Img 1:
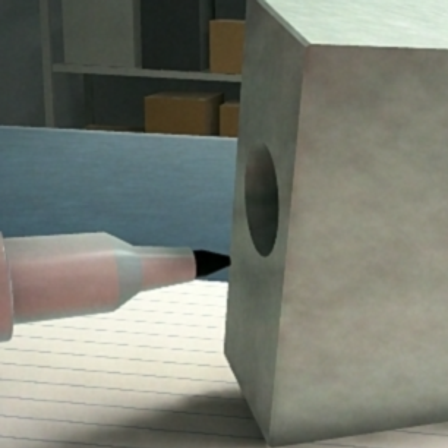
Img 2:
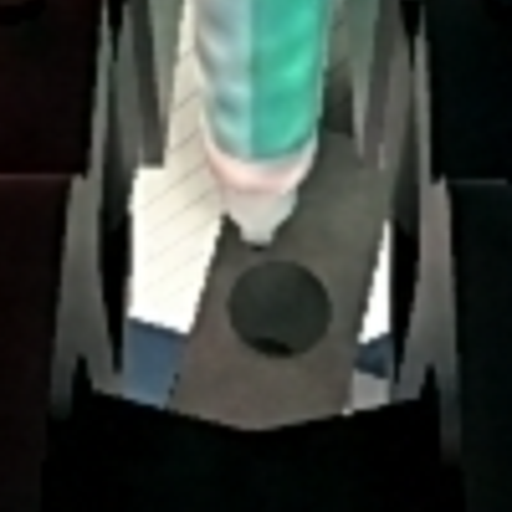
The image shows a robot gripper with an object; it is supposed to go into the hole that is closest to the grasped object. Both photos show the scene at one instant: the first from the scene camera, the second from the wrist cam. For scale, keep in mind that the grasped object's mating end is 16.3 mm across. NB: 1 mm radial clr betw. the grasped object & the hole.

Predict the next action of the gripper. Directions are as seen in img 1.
Tilt the object's tail end 3.9 degrees further from the camera, pivoting on its leading end. Move the object 0.9 cm toward the top of the picture and 0.2 cm further from the camera. Then push it straight in.
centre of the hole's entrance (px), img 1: (260, 198)
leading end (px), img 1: (229, 260)
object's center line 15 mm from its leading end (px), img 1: (129, 270)
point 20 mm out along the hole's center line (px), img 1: (129, 203)
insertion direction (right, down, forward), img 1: [0.88, -0.08, 0.46]
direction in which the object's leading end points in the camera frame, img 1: [0.85, -0.11, 0.52]
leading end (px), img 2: (257, 247)
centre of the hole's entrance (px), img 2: (279, 308)
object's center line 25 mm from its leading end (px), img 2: (258, 173)
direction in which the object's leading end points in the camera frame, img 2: [0.04, 0.44, 0.90]
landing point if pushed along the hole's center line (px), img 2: (255, 262)
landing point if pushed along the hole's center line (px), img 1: (268, 258)

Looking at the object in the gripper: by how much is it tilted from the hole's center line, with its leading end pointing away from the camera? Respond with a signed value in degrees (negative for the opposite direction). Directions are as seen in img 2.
0.0

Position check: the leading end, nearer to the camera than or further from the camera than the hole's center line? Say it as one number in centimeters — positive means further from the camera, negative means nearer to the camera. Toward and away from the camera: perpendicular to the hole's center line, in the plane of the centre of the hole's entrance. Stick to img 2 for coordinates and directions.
0.8

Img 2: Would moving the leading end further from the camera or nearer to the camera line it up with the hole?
nearer
